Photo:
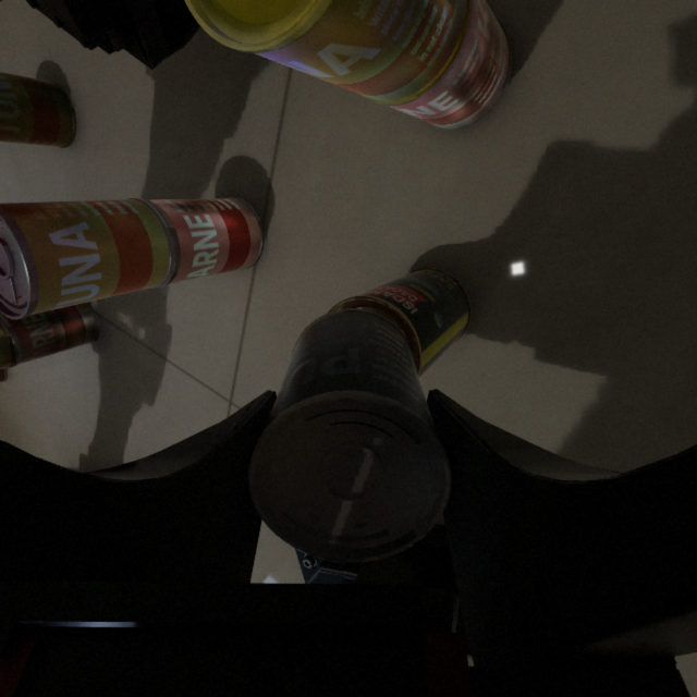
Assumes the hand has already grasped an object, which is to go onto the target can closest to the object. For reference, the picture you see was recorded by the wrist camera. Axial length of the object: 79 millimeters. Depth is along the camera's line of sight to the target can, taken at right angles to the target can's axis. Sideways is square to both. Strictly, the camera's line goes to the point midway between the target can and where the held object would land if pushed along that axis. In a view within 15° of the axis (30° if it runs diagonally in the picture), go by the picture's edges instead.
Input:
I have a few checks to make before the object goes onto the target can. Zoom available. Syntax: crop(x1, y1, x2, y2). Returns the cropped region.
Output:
crop(110, 190, 520, 600)
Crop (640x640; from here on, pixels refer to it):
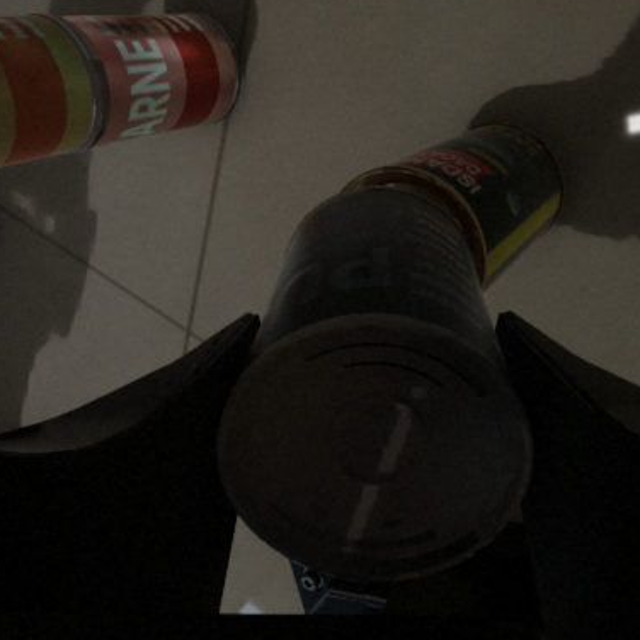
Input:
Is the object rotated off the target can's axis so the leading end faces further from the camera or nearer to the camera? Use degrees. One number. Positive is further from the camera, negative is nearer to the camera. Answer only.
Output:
22
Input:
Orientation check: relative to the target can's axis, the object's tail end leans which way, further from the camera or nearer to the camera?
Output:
nearer
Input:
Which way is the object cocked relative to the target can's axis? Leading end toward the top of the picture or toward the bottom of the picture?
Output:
up
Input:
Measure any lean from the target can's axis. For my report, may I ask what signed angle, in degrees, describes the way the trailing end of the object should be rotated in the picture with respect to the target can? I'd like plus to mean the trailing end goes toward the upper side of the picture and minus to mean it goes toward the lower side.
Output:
+18°
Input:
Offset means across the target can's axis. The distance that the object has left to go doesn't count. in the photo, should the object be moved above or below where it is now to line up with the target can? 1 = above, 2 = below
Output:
1
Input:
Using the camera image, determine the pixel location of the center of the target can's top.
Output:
[399, 254]
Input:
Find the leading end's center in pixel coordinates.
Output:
[378, 277]
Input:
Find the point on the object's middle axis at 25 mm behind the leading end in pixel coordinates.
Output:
[377, 317]
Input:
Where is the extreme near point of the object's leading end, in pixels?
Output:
[450, 214]
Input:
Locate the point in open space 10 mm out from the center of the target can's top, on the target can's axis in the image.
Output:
[383, 265]
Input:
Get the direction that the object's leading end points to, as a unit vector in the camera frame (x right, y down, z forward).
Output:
[0.02, -0.35, 0.94]
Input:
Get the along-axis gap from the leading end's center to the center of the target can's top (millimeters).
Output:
14 mm
